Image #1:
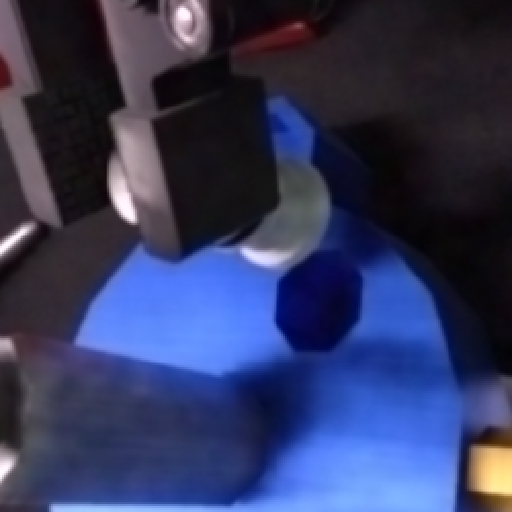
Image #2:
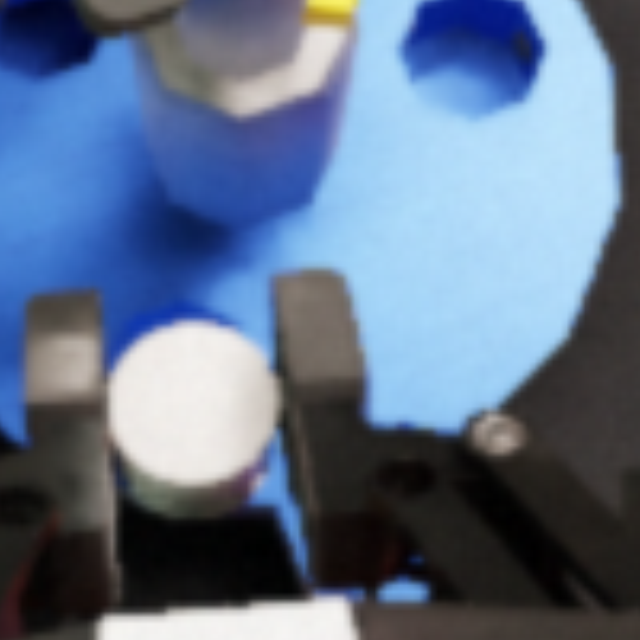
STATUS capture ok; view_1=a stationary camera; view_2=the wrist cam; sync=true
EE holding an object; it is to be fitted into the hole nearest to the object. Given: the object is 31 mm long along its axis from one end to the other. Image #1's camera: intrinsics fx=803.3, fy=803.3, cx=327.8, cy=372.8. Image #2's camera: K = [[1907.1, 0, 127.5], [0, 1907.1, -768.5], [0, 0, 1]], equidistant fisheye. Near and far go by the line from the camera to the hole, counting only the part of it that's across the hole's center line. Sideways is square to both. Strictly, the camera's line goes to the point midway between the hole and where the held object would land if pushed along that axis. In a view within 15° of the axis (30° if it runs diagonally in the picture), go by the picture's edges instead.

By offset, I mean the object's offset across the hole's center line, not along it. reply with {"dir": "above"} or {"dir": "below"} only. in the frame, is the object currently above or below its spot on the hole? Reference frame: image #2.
{"dir": "below"}
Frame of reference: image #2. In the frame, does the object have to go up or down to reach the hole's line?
It has to go up in the frame.
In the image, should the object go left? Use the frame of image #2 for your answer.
Yes
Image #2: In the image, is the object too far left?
No
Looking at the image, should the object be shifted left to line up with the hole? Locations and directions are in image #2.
Yes
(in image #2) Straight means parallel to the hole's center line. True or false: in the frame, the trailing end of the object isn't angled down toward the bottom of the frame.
True
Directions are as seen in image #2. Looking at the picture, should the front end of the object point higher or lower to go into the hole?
higher
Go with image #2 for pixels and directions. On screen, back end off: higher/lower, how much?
Higher, 3.1°
